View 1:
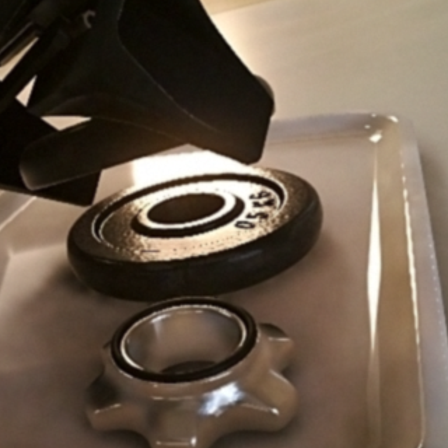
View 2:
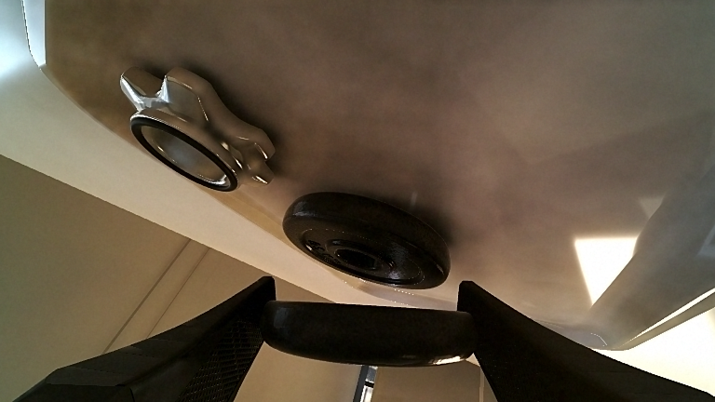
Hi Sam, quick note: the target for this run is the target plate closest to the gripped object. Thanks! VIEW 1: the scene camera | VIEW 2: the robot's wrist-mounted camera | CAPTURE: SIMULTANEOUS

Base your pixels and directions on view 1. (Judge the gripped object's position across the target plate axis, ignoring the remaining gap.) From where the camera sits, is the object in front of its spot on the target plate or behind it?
behind
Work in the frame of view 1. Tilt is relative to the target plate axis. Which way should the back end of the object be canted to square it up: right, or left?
It should be canted right.
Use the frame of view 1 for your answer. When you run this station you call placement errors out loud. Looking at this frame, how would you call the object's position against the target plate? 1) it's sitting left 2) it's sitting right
1
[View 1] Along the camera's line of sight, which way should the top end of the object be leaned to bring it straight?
Toward the camera
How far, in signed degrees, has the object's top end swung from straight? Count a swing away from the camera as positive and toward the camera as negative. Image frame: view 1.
+15°
